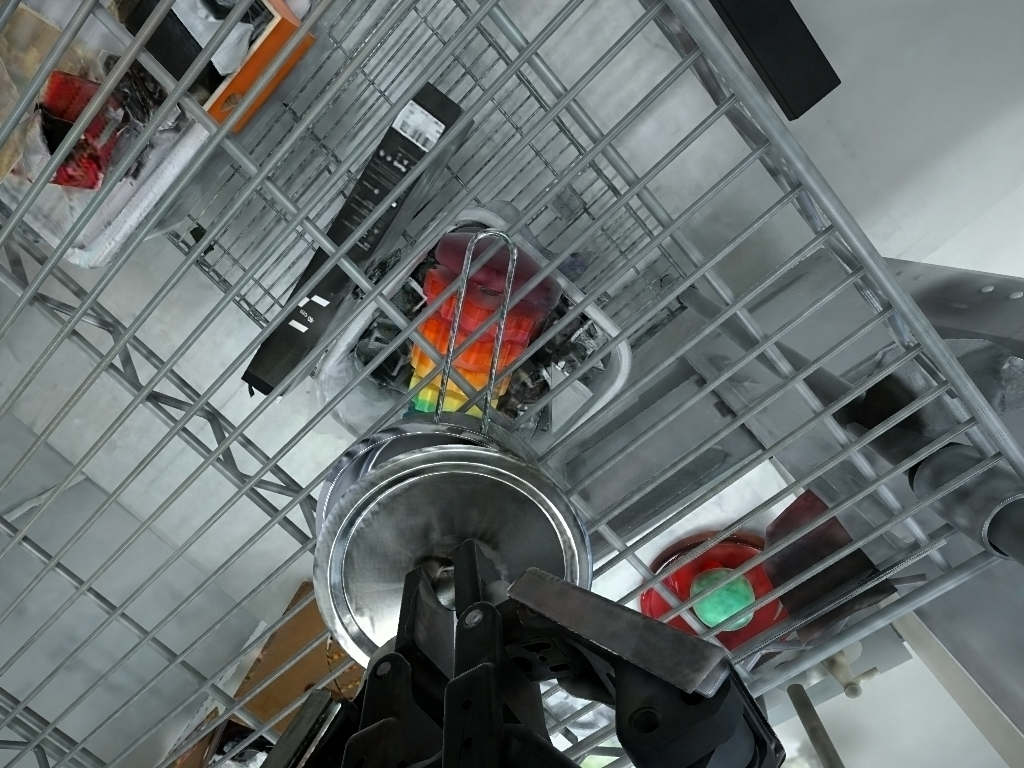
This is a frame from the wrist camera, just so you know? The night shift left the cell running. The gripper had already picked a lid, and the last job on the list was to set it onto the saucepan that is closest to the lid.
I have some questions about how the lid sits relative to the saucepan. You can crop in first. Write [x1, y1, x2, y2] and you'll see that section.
[160, 158, 770, 768]
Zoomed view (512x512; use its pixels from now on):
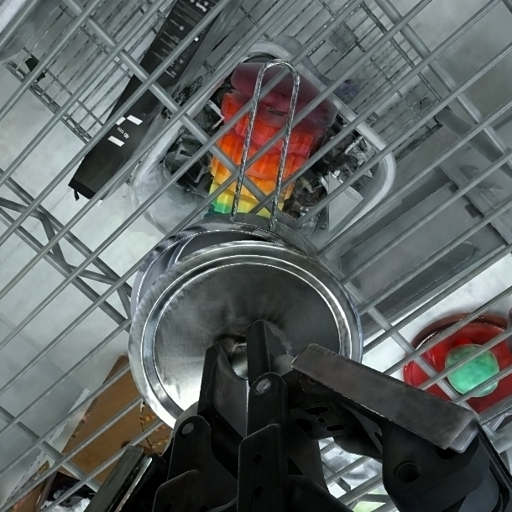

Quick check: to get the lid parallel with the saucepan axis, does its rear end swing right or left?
Left

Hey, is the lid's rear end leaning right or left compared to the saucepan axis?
Right

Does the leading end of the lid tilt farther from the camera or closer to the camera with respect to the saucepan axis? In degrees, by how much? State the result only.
Farther, 8°

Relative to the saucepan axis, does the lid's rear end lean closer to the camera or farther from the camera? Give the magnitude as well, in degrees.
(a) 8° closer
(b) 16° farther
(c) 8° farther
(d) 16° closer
a
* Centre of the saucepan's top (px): x=232, y=320
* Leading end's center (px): x=248, y=350
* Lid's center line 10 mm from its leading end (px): x=247, y=363
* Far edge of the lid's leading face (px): x=219, y=446
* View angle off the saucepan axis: 36°
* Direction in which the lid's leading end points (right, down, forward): [-0.06, -0.21, 0.97]
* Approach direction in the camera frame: [0.07, -0.31, 0.95]
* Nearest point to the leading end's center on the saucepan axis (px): x=223, y=346
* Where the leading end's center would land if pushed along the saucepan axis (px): x=254, y=323
